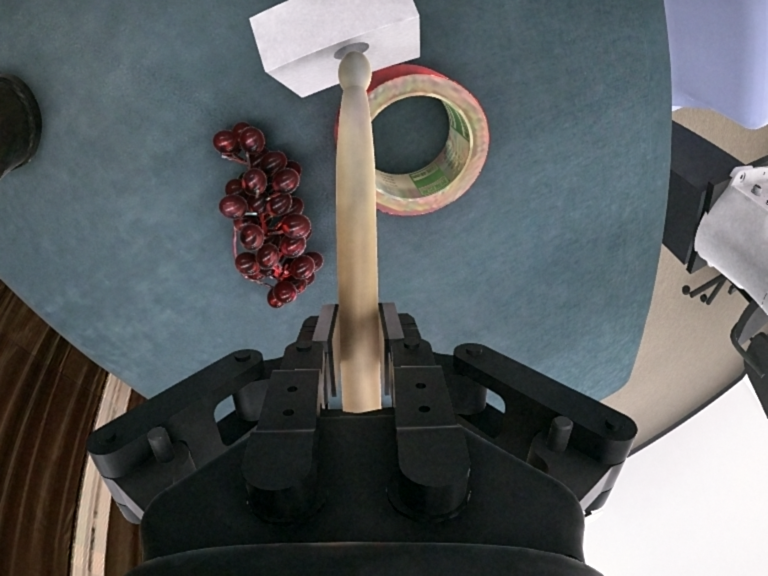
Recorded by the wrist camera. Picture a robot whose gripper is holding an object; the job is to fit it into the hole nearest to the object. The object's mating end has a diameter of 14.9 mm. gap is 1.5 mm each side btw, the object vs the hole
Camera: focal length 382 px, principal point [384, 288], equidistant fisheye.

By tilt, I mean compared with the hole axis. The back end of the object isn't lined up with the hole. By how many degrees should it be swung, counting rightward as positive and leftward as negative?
+16°

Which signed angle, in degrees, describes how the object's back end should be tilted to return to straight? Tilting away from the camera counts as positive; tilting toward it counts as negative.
+13°

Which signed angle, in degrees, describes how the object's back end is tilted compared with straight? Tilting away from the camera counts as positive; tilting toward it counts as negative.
-13°

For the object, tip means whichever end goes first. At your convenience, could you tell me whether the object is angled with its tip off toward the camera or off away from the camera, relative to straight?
Away

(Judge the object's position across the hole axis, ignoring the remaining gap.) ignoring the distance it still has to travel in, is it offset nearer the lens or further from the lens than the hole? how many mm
nearer the lens, 10 mm
